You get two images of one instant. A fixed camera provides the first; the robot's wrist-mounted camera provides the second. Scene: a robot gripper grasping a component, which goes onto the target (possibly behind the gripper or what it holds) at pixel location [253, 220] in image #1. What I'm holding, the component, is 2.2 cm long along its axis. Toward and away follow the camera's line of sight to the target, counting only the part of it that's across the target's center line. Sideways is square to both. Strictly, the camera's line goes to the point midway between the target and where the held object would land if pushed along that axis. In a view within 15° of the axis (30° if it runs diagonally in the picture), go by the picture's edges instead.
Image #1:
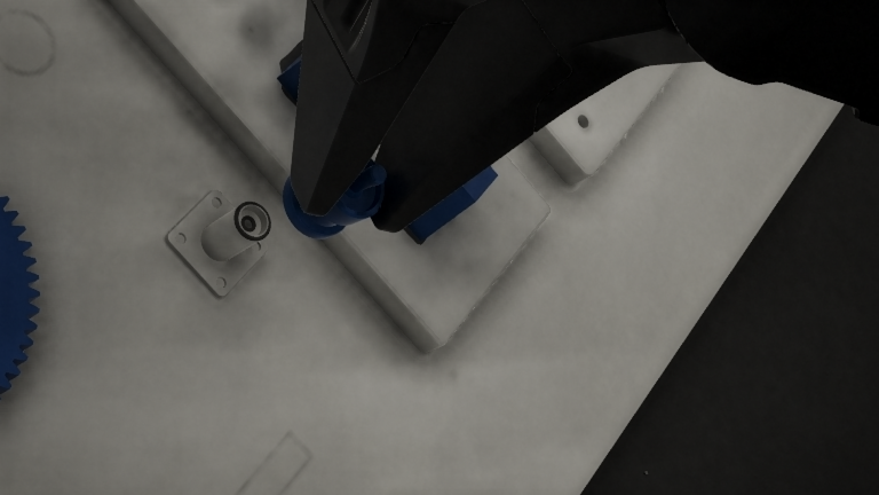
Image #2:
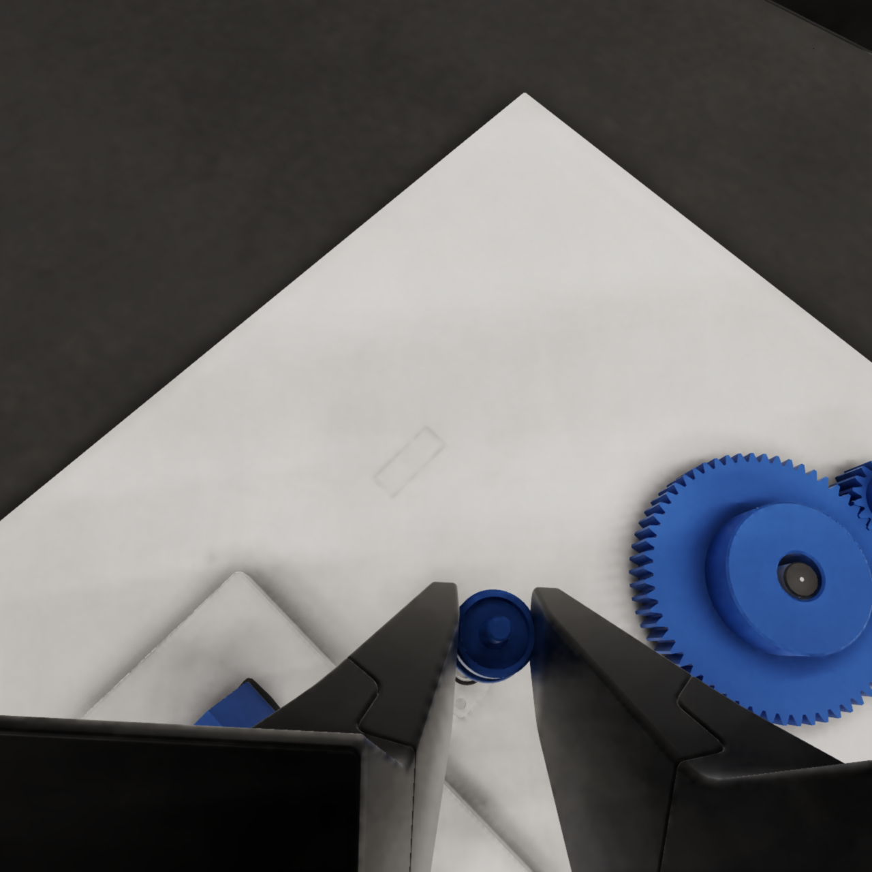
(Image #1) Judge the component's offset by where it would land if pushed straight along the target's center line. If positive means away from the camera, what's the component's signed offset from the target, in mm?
-3 mm
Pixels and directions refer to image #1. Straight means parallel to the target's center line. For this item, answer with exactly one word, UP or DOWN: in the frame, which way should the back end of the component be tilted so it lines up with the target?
UP
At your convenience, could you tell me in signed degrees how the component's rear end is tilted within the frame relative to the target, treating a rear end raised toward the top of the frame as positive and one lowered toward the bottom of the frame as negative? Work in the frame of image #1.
-4°
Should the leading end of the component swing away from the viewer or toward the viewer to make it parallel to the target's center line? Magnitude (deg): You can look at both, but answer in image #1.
Away, 1°
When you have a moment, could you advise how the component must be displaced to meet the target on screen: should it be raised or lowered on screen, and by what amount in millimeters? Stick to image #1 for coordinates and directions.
Raised, 3 mm
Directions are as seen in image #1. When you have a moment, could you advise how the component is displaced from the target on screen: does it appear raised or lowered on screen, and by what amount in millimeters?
Lowered, 3 mm
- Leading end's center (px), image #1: (313, 203)
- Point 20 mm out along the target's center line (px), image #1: (302, 190)
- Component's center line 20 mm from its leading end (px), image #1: (373, 176)
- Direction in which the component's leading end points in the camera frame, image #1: [-0.60, 0.22, 0.77]
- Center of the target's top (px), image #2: (466, 663)
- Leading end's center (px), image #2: (486, 639)
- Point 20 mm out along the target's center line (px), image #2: (479, 665)
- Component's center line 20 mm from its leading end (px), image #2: (498, 629)
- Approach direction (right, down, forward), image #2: [-0.07, 0.31, 0.95]
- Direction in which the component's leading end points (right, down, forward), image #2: [-0.02, 0.37, 0.93]
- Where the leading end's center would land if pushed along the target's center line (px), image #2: (469, 642)
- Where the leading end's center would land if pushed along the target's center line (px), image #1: (251, 240)
